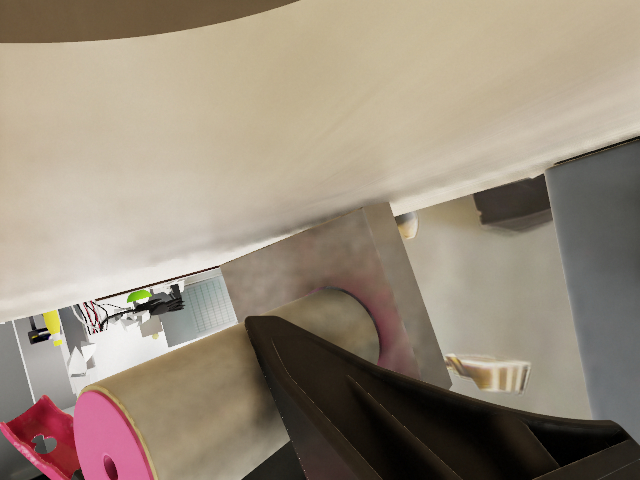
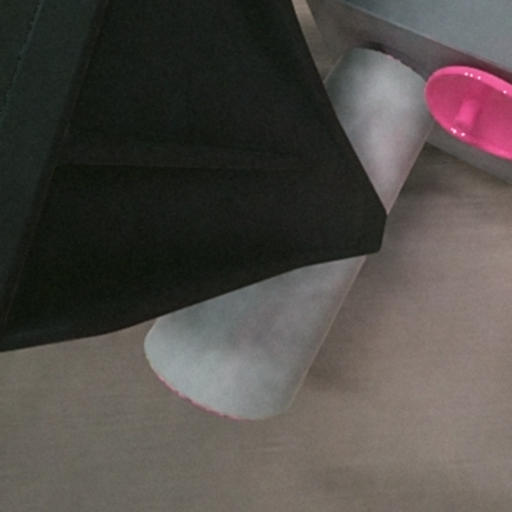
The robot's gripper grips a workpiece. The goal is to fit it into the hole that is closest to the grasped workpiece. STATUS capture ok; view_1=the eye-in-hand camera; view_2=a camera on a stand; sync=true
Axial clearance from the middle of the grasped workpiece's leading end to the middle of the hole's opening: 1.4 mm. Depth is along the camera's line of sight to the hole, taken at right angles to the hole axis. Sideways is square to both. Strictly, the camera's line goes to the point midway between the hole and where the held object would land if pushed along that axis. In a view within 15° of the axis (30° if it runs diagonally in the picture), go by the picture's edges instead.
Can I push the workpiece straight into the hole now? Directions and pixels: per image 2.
No. Swing the workpiece's tail end 2.2° left, pivoting on its leading end. Shift the workpiece 1.9 mm right. Then slide it straight in.

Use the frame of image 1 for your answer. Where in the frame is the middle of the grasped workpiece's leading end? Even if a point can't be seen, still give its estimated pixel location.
[337, 336]

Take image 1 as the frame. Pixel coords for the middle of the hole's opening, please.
[335, 335]

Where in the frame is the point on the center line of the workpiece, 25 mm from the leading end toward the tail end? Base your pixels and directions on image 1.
[301, 357]

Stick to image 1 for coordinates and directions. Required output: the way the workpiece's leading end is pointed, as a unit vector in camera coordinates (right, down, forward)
[0.60, -0.15, 0.78]

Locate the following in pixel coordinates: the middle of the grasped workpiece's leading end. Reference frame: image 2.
[391, 83]

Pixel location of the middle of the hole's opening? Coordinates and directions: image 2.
[398, 82]

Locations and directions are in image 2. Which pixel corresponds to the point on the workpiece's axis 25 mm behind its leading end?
[358, 138]

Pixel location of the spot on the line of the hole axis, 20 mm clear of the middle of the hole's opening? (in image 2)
[370, 125]

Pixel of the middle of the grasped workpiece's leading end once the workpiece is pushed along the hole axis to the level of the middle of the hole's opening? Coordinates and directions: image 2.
[393, 80]

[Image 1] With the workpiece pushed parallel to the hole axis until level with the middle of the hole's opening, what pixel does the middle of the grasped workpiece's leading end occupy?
[339, 335]
